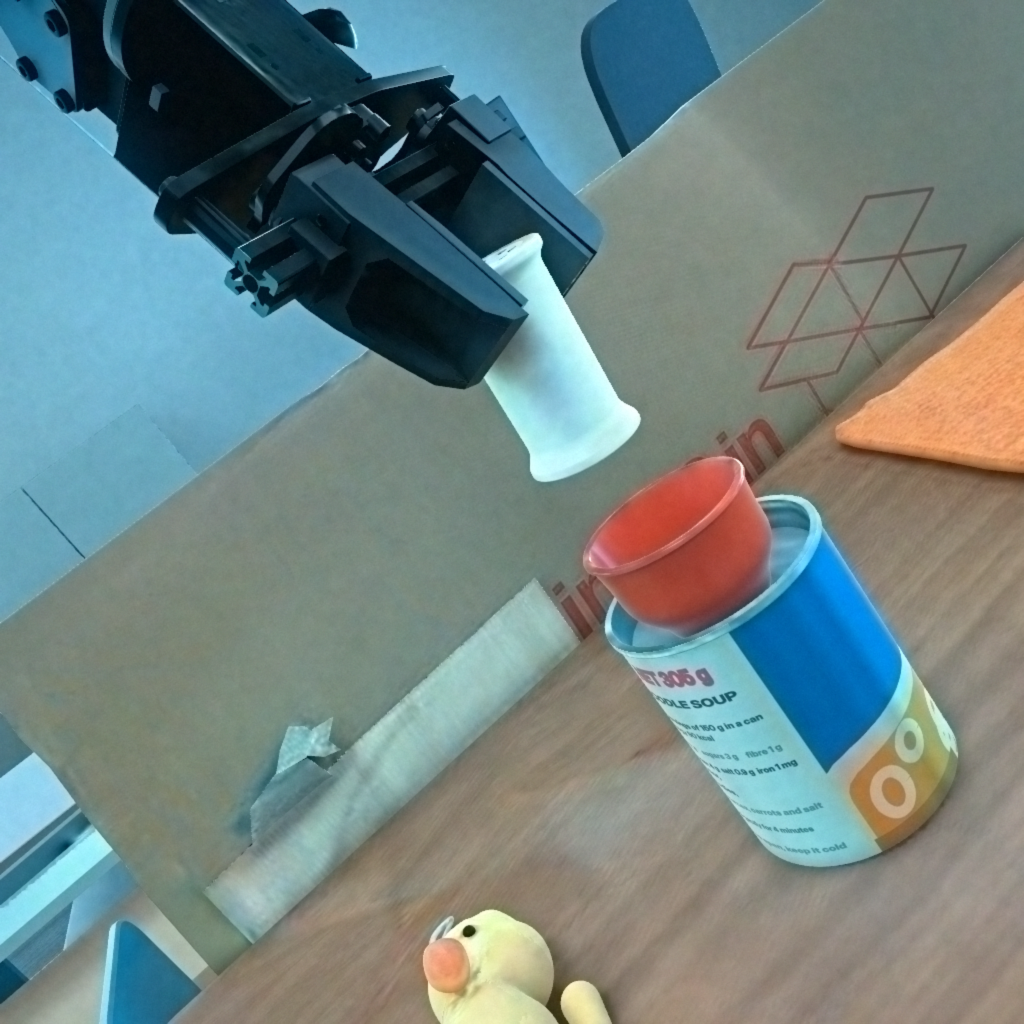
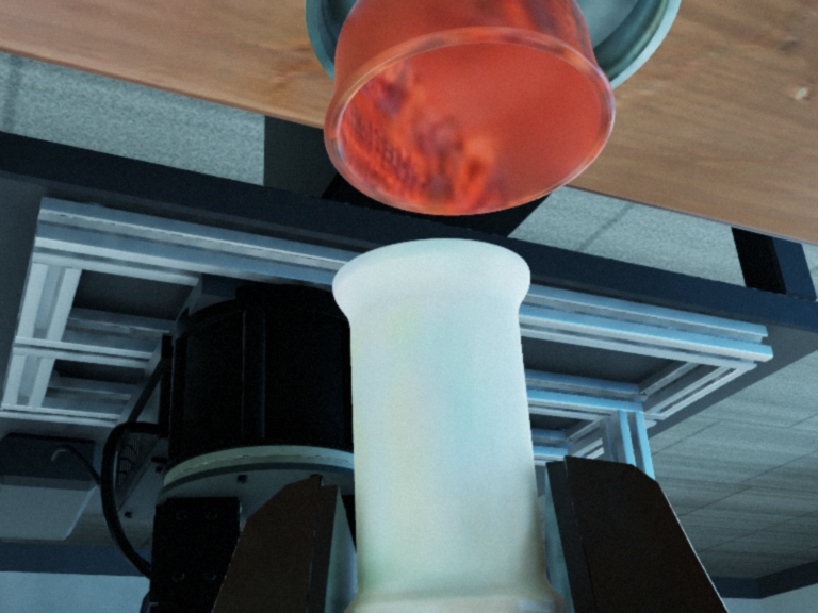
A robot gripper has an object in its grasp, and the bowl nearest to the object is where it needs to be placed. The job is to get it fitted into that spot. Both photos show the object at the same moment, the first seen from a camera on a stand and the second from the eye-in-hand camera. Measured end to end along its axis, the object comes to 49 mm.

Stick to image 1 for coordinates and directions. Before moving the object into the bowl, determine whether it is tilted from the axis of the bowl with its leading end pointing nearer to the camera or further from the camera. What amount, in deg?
Further, 4 degrees
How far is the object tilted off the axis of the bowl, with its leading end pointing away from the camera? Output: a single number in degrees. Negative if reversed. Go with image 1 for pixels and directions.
4
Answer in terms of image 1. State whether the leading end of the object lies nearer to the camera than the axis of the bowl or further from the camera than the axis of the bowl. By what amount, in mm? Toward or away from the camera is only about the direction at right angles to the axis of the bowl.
Nearer, 6 mm
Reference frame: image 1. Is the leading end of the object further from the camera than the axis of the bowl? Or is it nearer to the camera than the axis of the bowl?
Nearer
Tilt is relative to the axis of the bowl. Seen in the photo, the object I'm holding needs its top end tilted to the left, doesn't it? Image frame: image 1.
Yes
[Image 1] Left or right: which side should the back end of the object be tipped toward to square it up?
Left
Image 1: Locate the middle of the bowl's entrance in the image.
(659, 511)
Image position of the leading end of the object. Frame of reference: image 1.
(586, 446)
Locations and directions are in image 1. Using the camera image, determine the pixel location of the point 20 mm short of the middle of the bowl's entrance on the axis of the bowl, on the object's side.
(615, 448)
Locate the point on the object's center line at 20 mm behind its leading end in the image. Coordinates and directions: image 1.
(545, 376)
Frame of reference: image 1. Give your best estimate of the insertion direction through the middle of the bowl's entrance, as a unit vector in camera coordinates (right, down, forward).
[0.58, 0.78, 0.25]
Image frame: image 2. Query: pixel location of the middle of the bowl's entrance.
(469, 137)
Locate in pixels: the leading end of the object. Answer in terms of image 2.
(431, 280)
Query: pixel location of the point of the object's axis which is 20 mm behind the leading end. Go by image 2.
(440, 410)
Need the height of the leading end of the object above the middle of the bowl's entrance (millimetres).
26 mm
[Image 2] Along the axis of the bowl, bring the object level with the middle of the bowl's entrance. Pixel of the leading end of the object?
(420, 139)
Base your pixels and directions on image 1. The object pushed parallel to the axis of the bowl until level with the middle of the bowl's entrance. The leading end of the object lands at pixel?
(645, 530)
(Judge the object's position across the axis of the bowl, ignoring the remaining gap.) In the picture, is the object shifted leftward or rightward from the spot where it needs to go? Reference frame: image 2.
It's shifted leftward.
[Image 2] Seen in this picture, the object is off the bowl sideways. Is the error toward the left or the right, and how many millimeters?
Toward the left, 8 mm
